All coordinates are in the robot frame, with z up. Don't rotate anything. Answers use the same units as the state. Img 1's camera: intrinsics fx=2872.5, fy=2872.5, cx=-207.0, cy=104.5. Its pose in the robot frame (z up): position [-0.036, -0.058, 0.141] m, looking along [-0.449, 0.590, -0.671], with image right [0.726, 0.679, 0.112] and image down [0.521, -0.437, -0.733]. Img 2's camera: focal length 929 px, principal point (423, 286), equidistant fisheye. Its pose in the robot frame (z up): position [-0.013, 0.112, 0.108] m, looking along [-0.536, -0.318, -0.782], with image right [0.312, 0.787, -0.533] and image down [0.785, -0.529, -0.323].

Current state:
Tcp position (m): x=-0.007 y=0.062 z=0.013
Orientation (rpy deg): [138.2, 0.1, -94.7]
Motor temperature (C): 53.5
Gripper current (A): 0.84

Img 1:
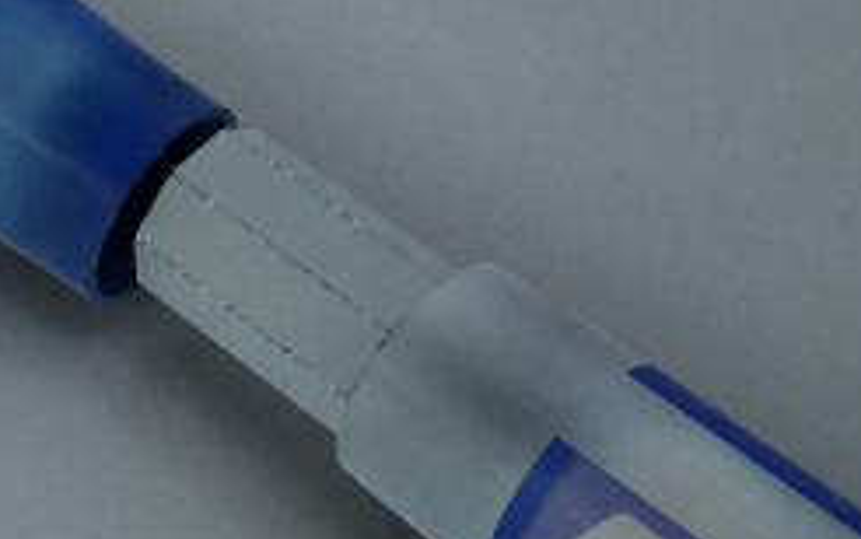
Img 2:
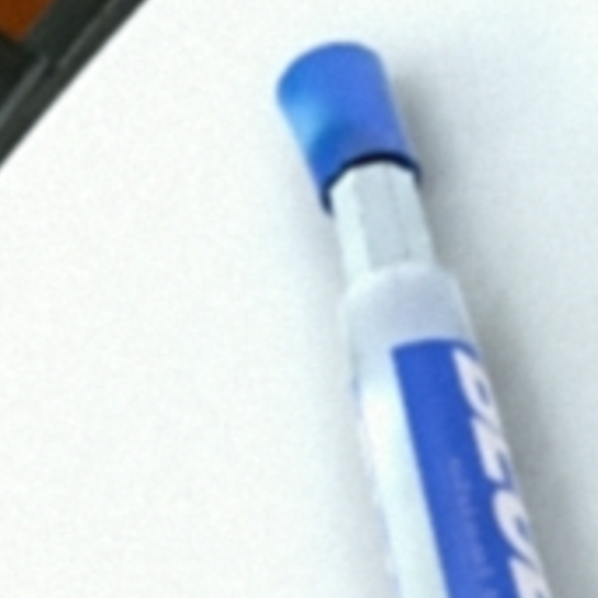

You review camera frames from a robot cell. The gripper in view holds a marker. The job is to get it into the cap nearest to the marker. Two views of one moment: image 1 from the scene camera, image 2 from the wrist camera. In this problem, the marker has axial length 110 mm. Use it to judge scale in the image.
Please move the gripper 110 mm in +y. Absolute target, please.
x=-0.007 y=0.172 z=0.013
